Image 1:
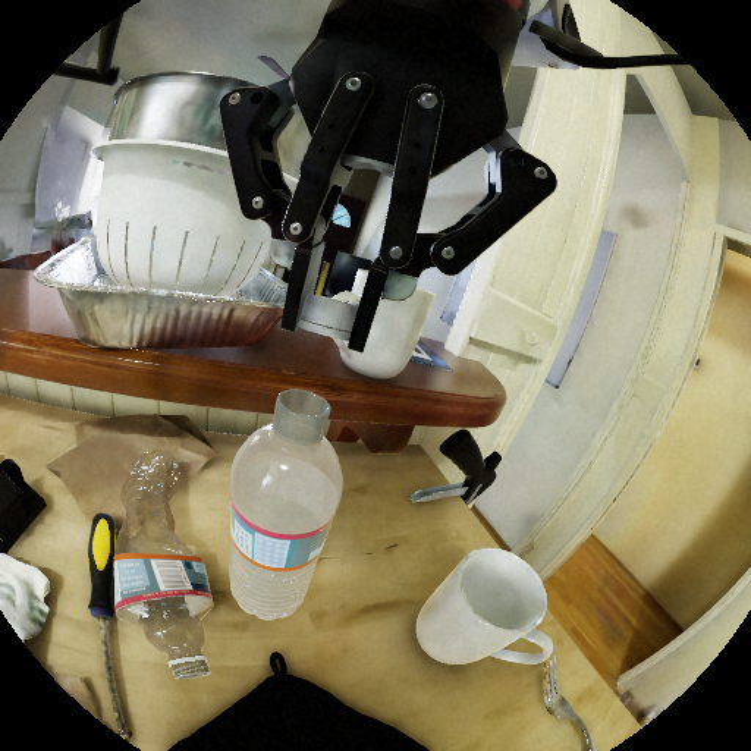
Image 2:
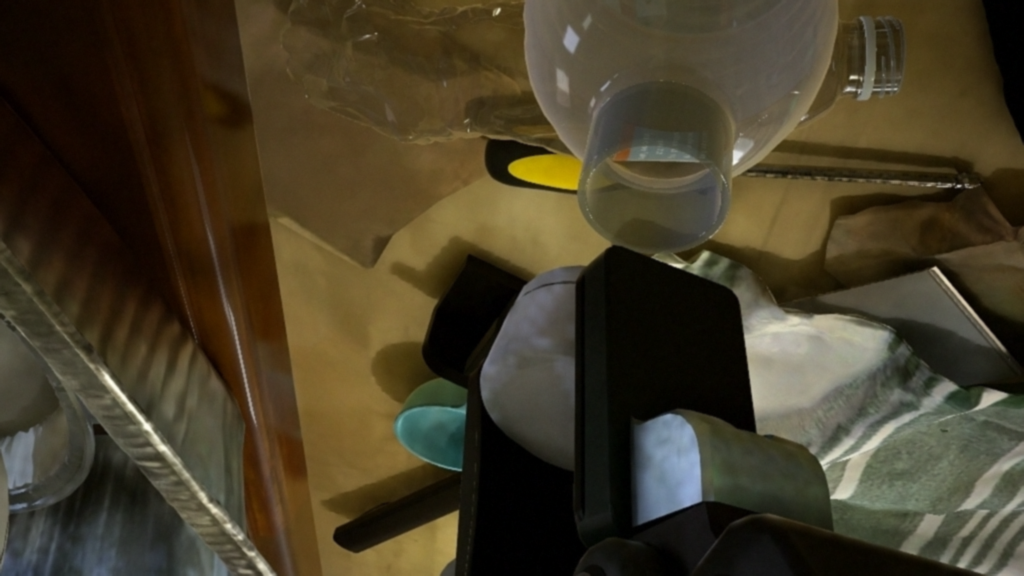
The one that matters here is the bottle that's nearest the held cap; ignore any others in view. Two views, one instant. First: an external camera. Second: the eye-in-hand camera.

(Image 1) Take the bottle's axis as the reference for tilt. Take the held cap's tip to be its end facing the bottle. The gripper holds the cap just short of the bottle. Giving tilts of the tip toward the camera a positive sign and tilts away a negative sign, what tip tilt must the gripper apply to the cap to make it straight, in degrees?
-9.8°

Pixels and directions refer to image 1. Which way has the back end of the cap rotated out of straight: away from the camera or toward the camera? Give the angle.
Away from the camera, 9.8°

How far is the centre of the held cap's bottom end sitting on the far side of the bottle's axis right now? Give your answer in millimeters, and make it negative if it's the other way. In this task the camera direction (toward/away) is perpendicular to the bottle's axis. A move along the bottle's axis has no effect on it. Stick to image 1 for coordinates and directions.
+5.4
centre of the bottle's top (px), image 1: [304, 402]
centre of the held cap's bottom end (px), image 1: [325, 333]
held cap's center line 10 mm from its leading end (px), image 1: [331, 311]
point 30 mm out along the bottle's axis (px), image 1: [319, 342]
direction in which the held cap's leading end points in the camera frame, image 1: [-0.28, 0.94, 0.18]
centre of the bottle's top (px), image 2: [651, 200]
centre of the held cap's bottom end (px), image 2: [600, 335]
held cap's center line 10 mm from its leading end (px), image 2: [579, 386]
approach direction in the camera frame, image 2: [0.19, -0.73, 0.66]
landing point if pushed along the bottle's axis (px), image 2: [627, 182]
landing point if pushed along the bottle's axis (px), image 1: [308, 397]
